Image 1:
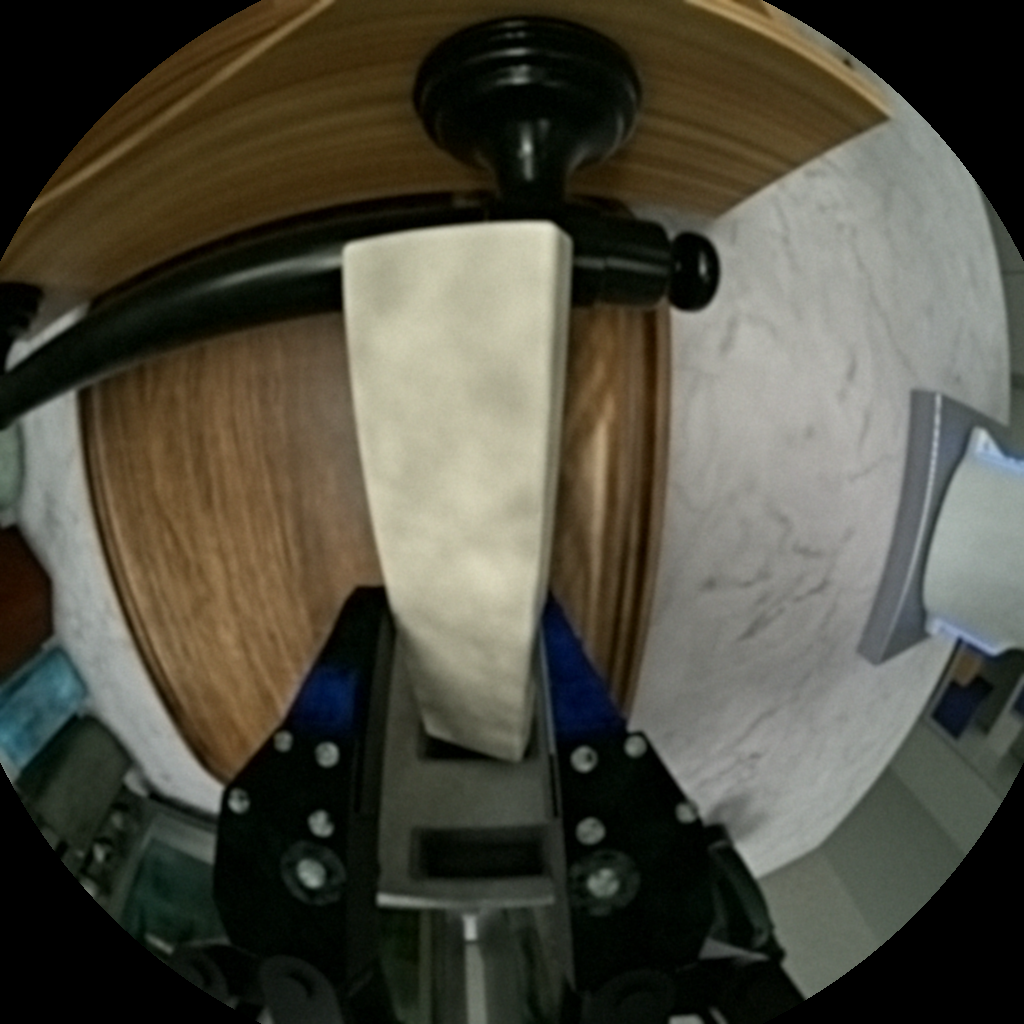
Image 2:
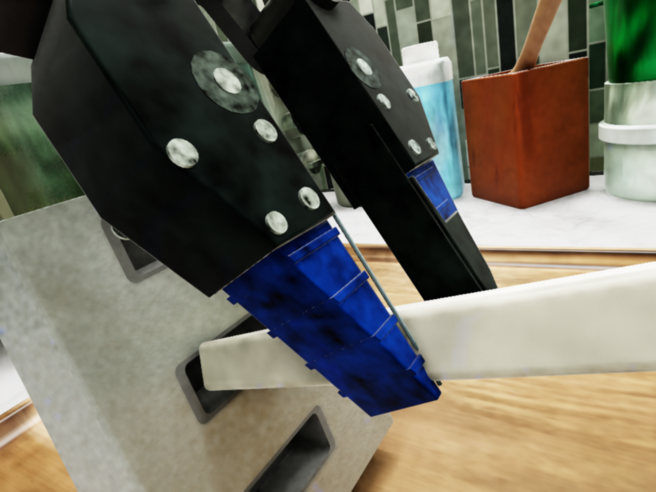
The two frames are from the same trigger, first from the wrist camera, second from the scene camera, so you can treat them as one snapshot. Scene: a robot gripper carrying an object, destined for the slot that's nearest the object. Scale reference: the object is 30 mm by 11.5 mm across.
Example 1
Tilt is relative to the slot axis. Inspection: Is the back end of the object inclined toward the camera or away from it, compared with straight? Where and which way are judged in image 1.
The back end is inclined 4° toward the camera.
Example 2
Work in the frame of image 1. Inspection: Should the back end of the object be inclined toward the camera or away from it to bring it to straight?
The back end should be inclined 4° away from the camera.
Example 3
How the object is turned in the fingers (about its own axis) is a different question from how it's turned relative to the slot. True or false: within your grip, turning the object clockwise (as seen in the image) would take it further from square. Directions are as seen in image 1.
True
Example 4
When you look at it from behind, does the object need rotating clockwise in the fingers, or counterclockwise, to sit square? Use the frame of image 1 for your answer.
counterclockwise
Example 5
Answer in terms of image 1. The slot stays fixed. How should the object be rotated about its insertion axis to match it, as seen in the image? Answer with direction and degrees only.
counterclockwise 22 degrees
